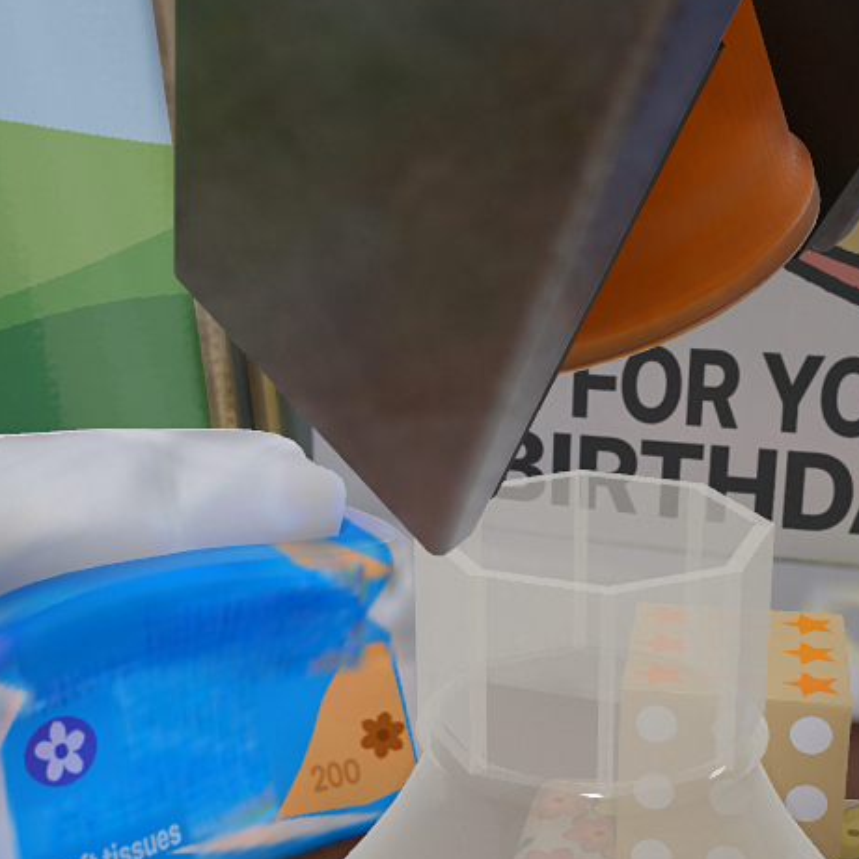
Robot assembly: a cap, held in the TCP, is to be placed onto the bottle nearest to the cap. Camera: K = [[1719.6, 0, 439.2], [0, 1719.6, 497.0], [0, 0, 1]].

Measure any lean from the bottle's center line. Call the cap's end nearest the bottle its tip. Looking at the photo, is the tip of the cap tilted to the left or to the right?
To the right.
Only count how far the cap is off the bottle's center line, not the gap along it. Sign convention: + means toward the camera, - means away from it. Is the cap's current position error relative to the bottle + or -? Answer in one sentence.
The error is +.
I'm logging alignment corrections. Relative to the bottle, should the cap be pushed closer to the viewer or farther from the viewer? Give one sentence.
It should be pushed farther from the viewer.
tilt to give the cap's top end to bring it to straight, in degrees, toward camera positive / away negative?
-14.5°
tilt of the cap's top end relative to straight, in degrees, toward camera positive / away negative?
+14.5°
